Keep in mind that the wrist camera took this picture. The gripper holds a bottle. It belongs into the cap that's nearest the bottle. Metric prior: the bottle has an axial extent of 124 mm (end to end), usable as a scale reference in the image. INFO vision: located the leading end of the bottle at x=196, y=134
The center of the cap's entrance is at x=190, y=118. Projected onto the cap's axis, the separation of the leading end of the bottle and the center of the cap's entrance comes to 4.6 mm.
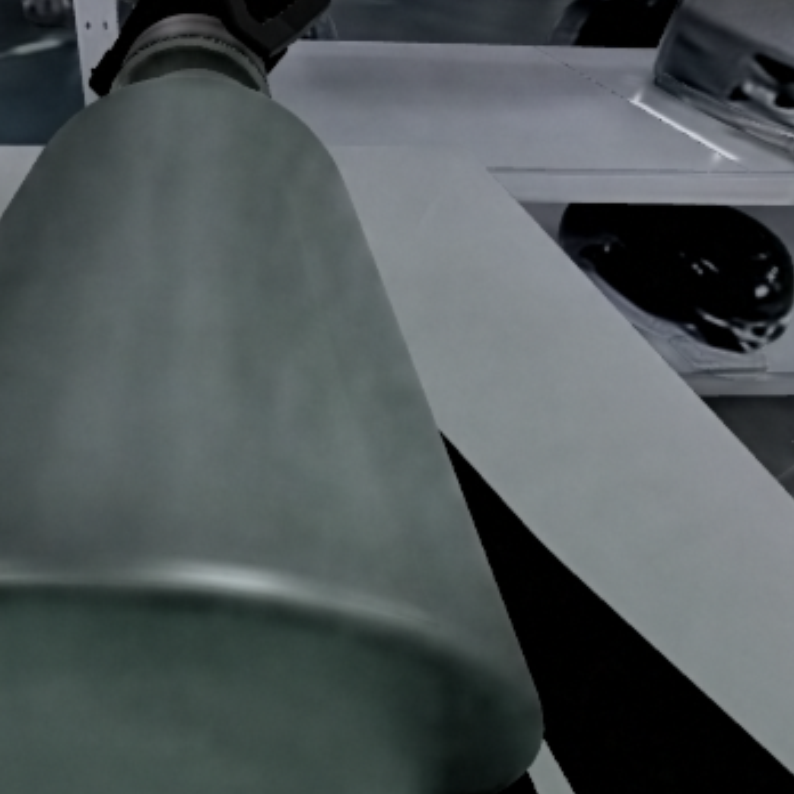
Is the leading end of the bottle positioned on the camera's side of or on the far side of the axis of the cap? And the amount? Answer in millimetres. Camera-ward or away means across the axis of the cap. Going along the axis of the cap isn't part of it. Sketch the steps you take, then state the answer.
Leading end at x=196, y=134, cap at x=190, y=118
Gap along the axis ≈ 4.6 mm
Pushed straight in, it lands at x=197, y=127
Its miss has a component of 7.7 px away from the camera
Scale that way ≈ 2.88 px/mm
Offset = 7.7 / 2.88 = 2.7 mm
Final answer: far side, 2.7 mm
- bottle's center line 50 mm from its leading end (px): x=186, y=241
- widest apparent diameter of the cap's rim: 153 px
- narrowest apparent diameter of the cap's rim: 137 px
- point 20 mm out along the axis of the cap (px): x=185, y=150
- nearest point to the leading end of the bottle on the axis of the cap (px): x=189, y=125
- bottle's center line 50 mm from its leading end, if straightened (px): x=186, y=241
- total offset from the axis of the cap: 3.7 mm
